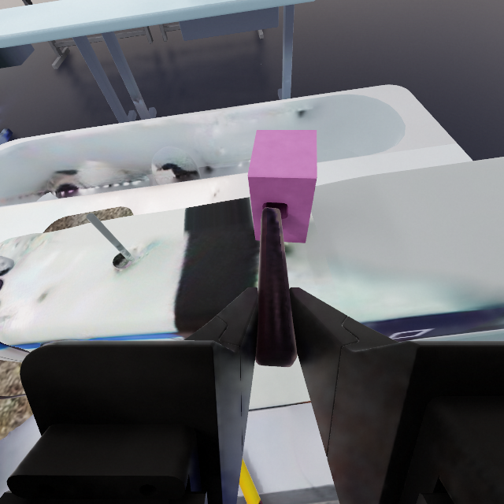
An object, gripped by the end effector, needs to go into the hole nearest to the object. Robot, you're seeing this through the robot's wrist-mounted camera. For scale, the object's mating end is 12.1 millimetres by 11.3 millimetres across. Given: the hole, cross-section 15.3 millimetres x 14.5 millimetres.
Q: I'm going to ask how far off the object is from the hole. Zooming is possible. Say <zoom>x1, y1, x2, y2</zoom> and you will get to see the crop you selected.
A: <zoom>200, 180, 310, 290</zoom>
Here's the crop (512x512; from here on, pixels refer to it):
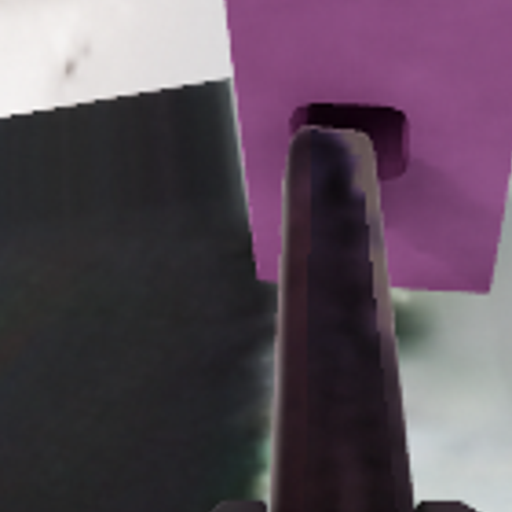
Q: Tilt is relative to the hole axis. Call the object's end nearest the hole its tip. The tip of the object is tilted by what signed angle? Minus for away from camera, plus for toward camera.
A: -11°
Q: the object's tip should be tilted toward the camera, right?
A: yes
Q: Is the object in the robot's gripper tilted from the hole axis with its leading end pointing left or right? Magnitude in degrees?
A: left, 6°
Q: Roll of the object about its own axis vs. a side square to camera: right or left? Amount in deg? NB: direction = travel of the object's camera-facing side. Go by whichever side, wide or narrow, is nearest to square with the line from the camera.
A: right, 10°
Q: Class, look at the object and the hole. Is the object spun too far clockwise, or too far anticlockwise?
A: clockwise
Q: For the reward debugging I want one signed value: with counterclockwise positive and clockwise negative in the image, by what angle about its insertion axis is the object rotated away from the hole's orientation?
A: -9°
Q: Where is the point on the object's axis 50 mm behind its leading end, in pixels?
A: (338, 470)
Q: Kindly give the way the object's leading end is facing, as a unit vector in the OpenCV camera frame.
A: [0.03, -0.73, 0.68]
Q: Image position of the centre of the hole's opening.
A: (349, 143)
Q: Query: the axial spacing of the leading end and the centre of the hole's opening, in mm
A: 2.1 mm
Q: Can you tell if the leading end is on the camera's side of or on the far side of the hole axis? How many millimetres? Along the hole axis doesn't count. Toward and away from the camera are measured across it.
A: far side, 0.4 mm
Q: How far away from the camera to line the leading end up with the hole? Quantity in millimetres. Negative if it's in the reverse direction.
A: -0.4
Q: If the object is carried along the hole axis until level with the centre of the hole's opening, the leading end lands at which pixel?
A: (329, 143)
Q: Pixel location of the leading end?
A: (327, 155)
